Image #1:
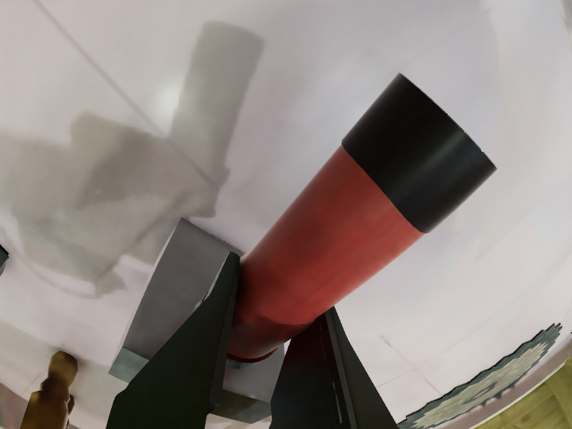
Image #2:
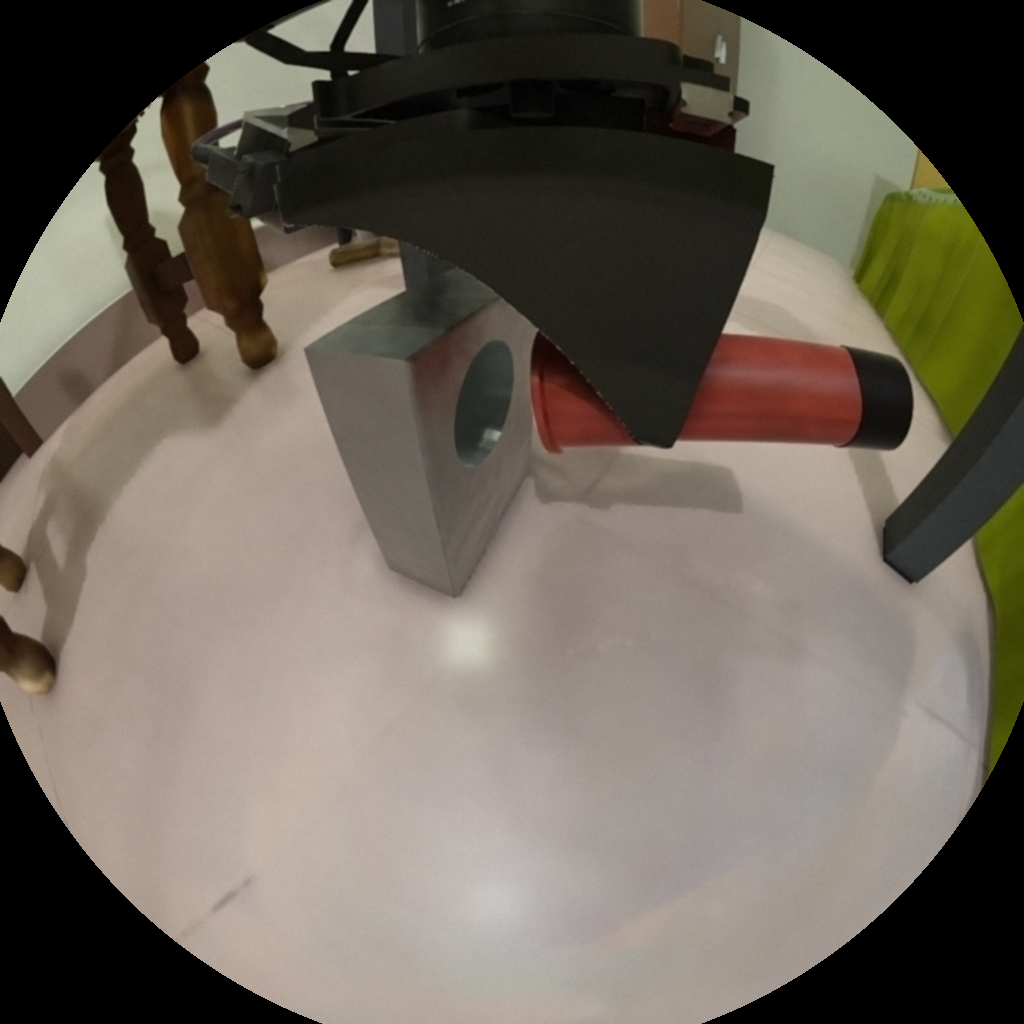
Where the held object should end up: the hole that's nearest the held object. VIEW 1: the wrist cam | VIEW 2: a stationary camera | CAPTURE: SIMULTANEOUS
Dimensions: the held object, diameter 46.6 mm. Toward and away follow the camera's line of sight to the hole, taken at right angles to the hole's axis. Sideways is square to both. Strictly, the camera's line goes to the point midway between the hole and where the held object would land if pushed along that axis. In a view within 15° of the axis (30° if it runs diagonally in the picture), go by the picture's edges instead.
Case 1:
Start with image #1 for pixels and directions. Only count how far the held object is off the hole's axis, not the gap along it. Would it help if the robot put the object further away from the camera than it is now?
Yes
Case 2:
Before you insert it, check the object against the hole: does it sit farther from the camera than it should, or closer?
Closer
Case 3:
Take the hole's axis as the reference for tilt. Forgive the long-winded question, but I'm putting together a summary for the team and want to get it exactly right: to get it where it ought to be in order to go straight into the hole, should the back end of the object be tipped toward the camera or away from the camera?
Away
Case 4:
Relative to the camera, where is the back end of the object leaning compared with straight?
Toward the camera
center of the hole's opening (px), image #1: [229, 331]
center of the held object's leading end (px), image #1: [241, 321]
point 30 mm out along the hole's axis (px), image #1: [257, 304]
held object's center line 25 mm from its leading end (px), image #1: [262, 303]
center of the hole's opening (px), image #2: [487, 403]
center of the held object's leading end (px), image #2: [549, 389]
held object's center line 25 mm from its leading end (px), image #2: [620, 386]
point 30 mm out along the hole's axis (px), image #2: [563, 423]
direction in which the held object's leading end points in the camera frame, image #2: [-0.93, -0.03, 0.36]
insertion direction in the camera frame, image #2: [-0.92, -0.31, 0.25]
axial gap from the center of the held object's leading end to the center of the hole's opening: 22.1 mm
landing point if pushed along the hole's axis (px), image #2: [492, 377]
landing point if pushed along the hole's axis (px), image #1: [220, 340]
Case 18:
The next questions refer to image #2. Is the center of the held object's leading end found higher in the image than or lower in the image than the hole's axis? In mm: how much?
10.4 mm higher
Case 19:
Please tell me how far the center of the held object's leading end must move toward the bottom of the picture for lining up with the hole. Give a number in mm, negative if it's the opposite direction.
10.4
